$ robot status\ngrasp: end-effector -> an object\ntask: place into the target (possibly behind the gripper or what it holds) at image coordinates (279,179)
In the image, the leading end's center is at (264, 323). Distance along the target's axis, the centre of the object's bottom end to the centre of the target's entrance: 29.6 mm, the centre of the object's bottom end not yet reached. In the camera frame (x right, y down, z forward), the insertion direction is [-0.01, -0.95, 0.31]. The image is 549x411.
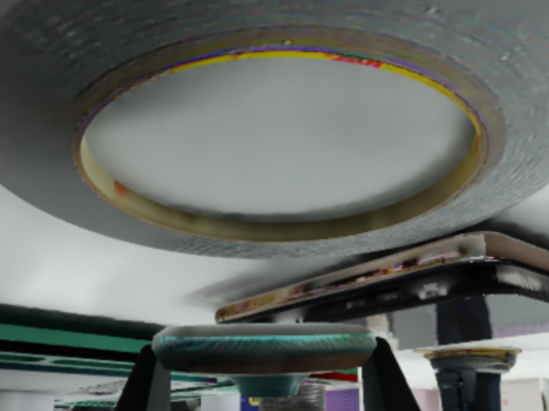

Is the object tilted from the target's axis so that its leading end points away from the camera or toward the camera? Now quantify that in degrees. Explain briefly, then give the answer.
If it were straight, the object would be seen about 79° from end-on
It's seen about 90° from end-on
Its tail end leans 90 - 79 = 11° away from the camera, so its leading end points toward the camera
=> Toward, 11°
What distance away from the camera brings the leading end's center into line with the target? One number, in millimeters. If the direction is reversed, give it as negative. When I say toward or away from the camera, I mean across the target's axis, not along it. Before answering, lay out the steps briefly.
Leading end at (264, 323), target at (279, 179)
Gap along the axis ≈ 29.6 mm
Pushed straight in, it lands at (264, 187)
Its miss has a component of 8.5 px away from the camera
Scale that way ≈ 2.03 px/mm
Offset = 8.5 / 2.03 = 4.2 mm
=> -4.2
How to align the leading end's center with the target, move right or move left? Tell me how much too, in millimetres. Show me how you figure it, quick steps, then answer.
Leading end at (264, 323), target at (279, 179)
Gap along the axis ≈ 29.6 mm
Pushed straight in, it lands at (264, 187)
Its miss has a component of 15.6 px left
Scale that way ≈ 4.72 px/mm
Offset = 15.6 / 4.72 = 3.3 mm
=> Right, 3.3 mm
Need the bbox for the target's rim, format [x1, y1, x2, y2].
[80, 57, 480, 241]
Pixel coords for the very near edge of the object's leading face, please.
(262, 323)
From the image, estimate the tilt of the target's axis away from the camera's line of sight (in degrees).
64°
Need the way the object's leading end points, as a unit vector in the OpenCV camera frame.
[-0.01, -0.99, 0.12]
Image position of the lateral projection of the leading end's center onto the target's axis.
(281, 319)
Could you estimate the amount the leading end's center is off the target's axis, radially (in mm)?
5.3 mm
